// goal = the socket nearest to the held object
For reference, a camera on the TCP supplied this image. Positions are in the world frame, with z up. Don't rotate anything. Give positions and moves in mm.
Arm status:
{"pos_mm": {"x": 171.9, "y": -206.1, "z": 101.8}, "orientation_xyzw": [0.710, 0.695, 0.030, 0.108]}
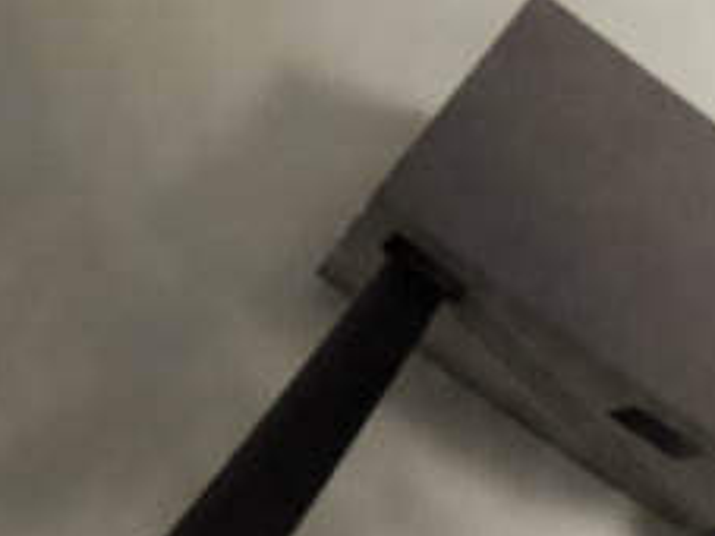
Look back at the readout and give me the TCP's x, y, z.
{"x": 171.9, "y": -206.1, "z": 101.8}
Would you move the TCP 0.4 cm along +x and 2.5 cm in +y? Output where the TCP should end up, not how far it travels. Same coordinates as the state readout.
{"x": 175.9, "y": -181.1, "z": 101.8}
